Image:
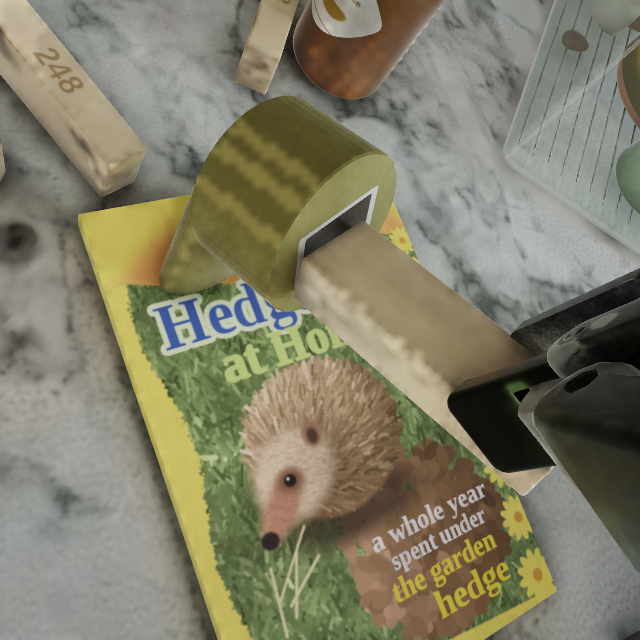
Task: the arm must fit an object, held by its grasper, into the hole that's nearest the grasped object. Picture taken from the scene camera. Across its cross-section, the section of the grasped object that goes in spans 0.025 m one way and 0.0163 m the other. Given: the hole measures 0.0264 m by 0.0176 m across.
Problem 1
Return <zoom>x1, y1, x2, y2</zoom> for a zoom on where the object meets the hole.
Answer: <zoom>220, 110, 580, 470</zoom>
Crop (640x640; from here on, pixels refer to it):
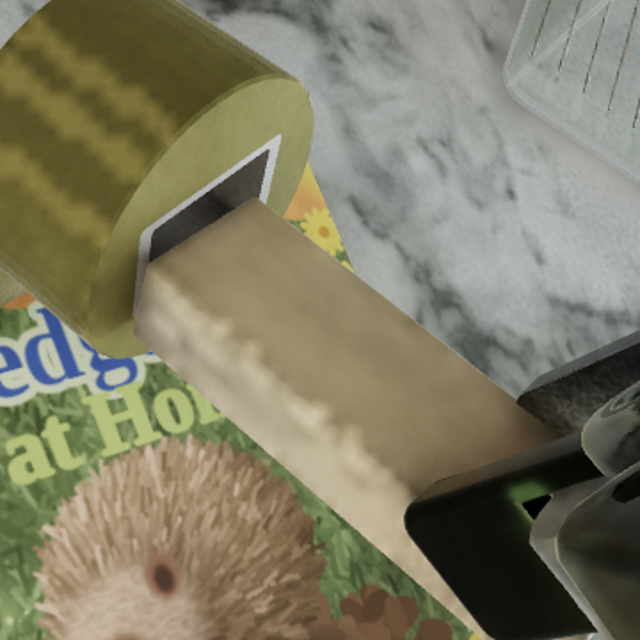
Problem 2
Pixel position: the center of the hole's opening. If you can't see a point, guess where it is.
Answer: (206, 226)
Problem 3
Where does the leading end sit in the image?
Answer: (192, 264)
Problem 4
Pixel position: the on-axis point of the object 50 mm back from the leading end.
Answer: (452, 469)
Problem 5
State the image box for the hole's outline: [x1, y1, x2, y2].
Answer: [143, 147, 270, 306]
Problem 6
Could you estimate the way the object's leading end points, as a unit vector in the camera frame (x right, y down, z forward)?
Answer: [-0.71, -0.61, 0.35]
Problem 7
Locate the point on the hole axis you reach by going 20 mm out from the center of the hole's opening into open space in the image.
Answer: (304, 300)
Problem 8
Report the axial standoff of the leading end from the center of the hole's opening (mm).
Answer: 2.4 mm
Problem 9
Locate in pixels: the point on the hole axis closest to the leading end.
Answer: (218, 235)
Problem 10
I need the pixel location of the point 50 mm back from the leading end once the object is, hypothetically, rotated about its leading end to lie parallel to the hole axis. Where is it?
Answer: (454, 467)
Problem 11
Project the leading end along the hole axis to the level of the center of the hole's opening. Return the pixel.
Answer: (181, 255)
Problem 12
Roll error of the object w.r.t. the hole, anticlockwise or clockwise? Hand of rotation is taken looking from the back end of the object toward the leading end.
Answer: clockwise
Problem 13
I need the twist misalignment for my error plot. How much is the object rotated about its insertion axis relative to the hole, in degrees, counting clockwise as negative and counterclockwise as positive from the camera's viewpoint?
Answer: -5.9°
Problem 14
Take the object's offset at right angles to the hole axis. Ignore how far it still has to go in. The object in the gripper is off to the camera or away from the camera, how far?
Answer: To the camera, 1.2 mm.
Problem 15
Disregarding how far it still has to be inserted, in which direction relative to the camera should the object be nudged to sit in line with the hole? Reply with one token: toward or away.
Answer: away
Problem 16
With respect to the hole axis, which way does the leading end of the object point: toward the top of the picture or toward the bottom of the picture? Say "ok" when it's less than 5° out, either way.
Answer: ok
